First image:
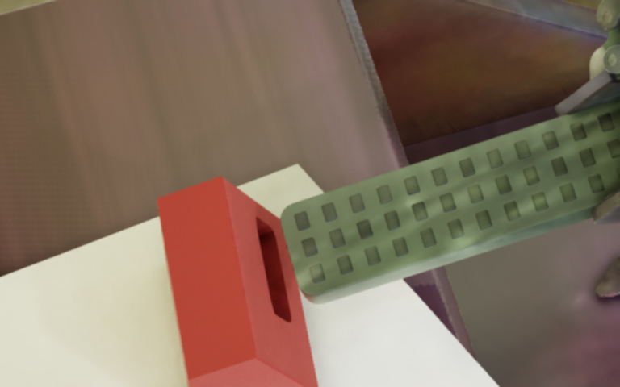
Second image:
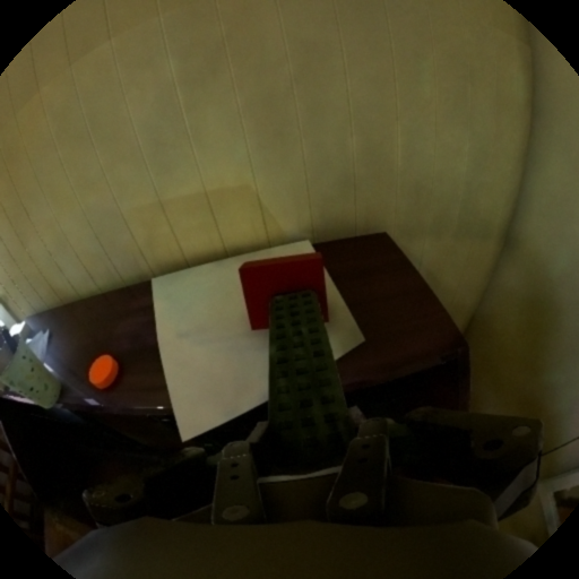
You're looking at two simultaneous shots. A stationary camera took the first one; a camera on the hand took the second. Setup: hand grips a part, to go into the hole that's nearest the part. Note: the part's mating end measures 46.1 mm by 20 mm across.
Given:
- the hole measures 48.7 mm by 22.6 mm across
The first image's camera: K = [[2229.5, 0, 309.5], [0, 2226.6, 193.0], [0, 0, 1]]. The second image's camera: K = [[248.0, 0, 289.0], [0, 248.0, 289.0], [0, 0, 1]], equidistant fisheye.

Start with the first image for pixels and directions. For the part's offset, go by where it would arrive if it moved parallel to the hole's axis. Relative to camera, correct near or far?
Far
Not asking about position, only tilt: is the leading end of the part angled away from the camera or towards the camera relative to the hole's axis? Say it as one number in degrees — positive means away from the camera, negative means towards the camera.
-12
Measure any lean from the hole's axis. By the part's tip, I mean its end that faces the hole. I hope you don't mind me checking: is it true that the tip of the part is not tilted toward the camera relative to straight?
No
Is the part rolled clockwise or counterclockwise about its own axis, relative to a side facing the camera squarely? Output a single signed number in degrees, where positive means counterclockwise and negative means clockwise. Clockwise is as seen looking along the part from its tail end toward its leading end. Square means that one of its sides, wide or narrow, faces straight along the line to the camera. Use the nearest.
-19
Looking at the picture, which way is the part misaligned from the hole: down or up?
Up
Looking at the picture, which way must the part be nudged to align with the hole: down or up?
Down
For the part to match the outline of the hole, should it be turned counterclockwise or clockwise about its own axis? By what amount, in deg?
3° clockwise
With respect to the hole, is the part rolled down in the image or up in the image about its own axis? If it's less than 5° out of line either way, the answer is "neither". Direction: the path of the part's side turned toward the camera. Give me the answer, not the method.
neither
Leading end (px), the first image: (292, 259)
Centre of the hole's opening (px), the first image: (273, 270)
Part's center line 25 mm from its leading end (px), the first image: (344, 242)
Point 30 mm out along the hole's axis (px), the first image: (333, 250)
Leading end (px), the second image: (293, 299)
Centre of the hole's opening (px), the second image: (295, 301)
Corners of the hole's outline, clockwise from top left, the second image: (270, 293), (316, 288), (319, 308), (274, 313)
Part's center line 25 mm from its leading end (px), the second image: (295, 314)
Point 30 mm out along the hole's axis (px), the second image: (294, 313)
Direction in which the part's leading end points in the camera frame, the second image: [-0.05, -0.50, 0.86]
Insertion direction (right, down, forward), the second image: [0.04, -0.33, 0.94]
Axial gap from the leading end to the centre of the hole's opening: 12 mm
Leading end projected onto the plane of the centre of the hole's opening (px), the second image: (294, 295)
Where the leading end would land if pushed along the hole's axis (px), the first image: (268, 267)
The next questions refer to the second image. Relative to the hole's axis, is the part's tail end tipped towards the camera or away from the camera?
Away
